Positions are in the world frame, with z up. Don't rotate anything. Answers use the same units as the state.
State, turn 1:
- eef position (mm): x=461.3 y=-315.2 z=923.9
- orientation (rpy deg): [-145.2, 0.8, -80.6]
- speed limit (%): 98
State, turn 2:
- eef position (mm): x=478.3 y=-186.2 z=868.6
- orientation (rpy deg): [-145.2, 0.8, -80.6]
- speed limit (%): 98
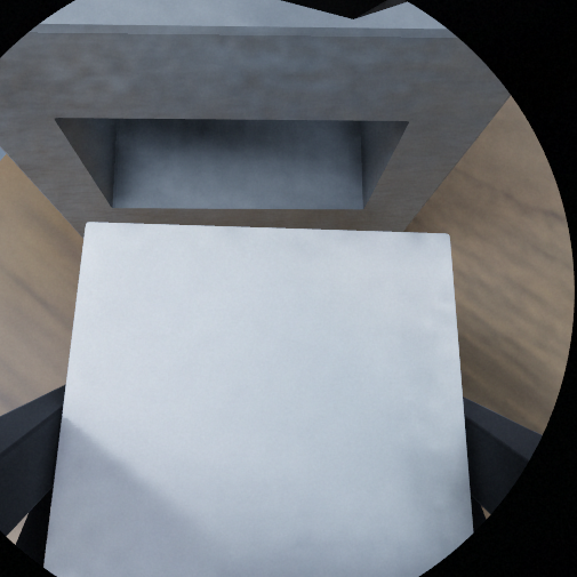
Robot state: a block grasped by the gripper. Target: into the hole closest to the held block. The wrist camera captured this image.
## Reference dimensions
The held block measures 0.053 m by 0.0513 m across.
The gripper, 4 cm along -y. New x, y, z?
x=478.3 y=-226.2 z=868.6
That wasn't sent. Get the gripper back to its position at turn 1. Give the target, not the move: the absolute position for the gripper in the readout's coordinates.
x=461.3 y=-315.2 z=923.9
